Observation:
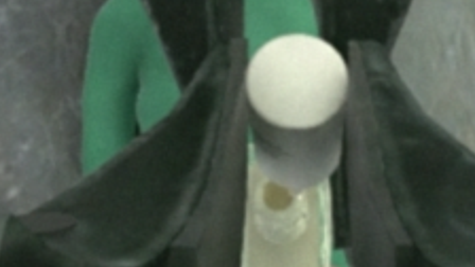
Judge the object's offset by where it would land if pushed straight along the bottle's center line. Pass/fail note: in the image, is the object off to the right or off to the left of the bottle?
Off to the right
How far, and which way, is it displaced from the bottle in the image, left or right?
4.1 mm right
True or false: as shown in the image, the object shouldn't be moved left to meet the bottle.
False
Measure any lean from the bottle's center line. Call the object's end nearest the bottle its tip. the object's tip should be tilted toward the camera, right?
yes
